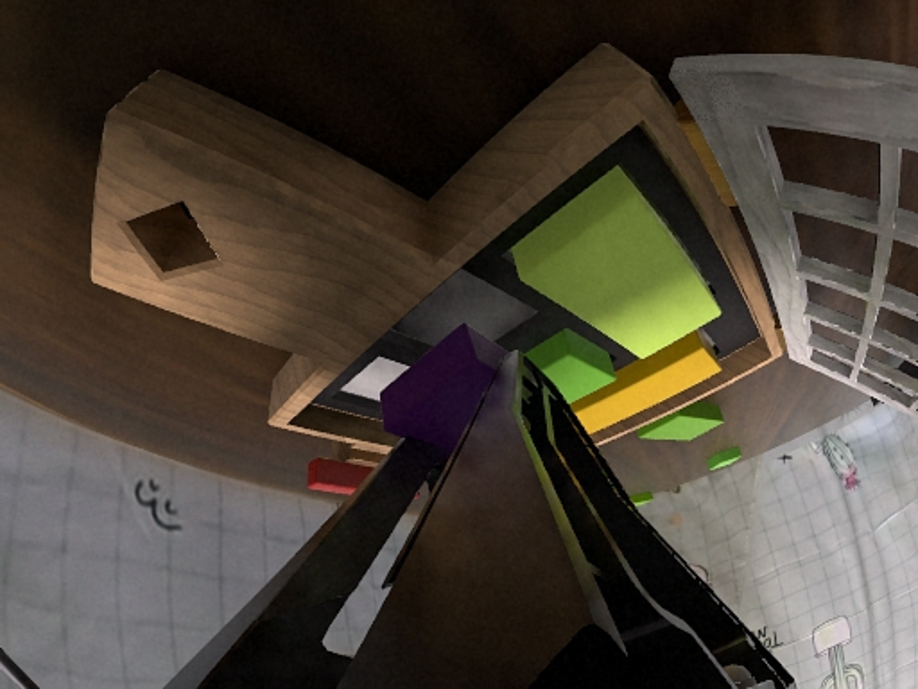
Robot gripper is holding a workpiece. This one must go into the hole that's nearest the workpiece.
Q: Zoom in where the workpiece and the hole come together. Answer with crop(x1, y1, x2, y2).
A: crop(340, 230, 620, 510)
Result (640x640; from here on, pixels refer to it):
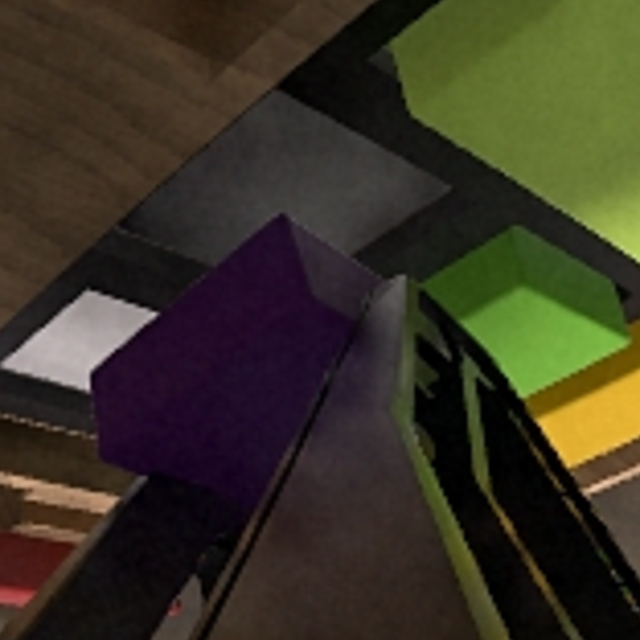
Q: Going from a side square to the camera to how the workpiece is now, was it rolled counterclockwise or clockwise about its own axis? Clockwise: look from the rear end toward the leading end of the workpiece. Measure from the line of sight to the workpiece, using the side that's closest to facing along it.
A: Counterclockwise
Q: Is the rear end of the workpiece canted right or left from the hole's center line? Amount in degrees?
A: Right, 7 degrees
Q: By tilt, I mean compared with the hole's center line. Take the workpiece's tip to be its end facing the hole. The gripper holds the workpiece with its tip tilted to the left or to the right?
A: The tip is tilted to the left.
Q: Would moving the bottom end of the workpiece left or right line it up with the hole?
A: Right
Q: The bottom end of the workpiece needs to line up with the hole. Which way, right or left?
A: Right
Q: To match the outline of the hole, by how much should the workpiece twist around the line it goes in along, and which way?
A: Anticlockwise, 7°.
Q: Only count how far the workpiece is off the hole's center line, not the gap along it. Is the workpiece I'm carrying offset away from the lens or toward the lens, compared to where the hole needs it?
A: It's offset away from the lens.
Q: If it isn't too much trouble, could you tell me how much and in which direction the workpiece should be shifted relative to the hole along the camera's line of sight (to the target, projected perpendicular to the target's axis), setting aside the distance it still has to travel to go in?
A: 3.9 mm toward the camera
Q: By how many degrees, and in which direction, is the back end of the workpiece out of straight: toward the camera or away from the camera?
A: 10°, toward the camera
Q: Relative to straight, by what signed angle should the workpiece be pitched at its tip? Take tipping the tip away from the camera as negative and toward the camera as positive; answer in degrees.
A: +10°
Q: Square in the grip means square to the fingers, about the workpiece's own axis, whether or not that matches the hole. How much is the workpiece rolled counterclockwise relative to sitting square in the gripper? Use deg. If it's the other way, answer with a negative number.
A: 0
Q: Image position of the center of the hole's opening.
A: [285, 224]
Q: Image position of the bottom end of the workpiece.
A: [272, 345]
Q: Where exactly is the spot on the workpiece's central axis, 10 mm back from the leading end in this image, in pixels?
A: [293, 424]
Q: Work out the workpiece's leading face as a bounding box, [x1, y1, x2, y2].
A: [85, 206, 447, 446]
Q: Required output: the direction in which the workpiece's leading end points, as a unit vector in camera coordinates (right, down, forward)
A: [-0.21, -0.71, 0.68]
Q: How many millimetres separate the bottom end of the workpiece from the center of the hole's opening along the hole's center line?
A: 12.0 mm
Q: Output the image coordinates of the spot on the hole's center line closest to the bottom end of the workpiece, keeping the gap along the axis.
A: [299, 323]
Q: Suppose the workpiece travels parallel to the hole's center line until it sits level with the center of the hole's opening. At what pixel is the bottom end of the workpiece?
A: [260, 248]
